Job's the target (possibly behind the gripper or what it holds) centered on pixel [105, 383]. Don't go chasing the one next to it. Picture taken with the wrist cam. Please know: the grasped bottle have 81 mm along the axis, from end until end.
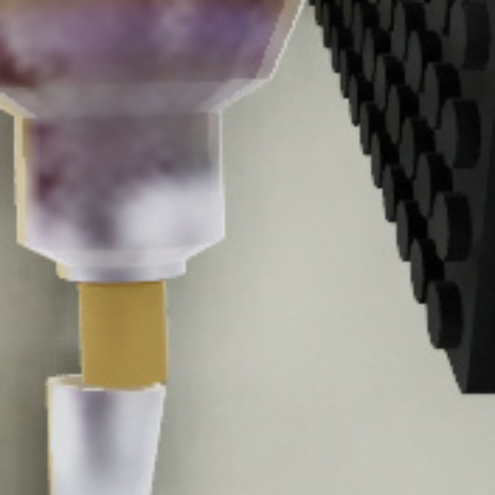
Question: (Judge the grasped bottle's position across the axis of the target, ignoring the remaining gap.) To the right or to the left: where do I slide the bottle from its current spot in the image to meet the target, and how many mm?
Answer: To the left, 1.7 mm
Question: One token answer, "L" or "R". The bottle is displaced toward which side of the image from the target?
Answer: R
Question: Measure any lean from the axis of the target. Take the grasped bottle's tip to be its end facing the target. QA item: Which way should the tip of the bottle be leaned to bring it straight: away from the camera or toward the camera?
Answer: The tip should be leaned 4.5° toward the camera.
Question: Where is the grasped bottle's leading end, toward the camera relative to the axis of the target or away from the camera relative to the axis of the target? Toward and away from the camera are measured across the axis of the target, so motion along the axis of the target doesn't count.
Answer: toward
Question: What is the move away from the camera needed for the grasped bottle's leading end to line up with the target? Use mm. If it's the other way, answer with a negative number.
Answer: +8.4
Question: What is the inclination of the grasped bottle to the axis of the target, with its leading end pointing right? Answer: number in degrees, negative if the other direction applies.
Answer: +5.0
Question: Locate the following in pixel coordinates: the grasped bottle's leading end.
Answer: [125, 378]
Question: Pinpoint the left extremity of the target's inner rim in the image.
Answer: [57, 380]
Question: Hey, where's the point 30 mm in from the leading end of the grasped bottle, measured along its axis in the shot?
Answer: [114, 22]
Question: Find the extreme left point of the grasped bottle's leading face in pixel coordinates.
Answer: [81, 379]
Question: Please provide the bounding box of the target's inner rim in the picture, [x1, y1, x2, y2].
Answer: [58, 377, 154, 391]
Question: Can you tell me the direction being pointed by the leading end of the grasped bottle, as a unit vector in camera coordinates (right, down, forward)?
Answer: [0.03, 1.00, -0.02]
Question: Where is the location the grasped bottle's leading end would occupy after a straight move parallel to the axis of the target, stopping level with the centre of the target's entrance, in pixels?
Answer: [124, 397]
